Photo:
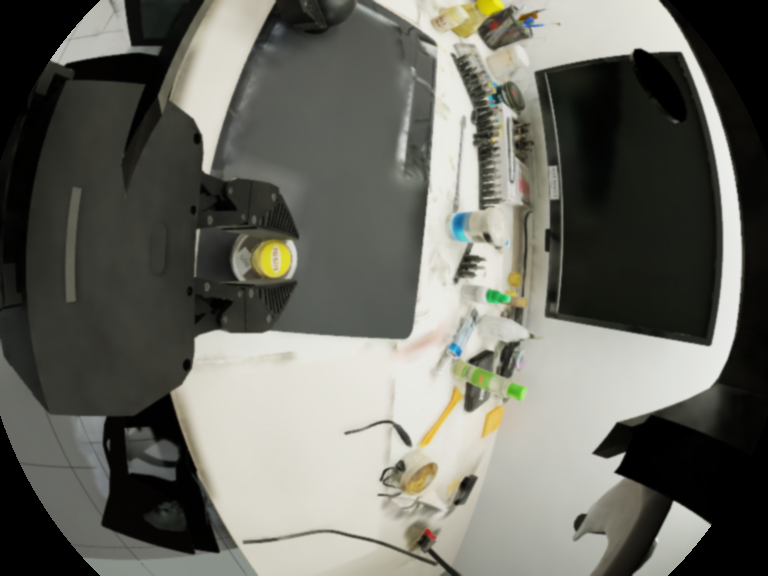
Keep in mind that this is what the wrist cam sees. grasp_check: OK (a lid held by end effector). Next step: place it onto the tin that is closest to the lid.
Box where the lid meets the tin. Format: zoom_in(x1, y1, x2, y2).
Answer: zoom_in(220, 210, 320, 310)
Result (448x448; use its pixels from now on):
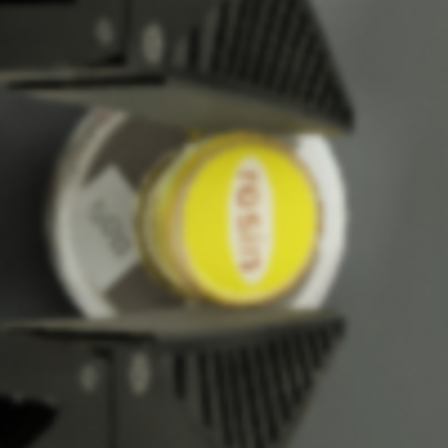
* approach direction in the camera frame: [-0.59, -0.11, 0.80]
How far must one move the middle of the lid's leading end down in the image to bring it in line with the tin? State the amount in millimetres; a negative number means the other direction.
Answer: +0.5
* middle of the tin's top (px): x=222, y=222
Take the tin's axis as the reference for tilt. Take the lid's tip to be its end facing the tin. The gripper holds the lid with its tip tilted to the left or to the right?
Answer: The tip is tilted to the left.
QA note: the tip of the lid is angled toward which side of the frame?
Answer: Left
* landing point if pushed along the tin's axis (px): x=224, y=219
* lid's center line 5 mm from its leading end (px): x=242, y=220
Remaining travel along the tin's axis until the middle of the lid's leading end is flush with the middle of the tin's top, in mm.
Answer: Hard to tell from nearly end-on: roughly 0 to 15 mm. A side view would help.
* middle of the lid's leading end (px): x=231, y=220
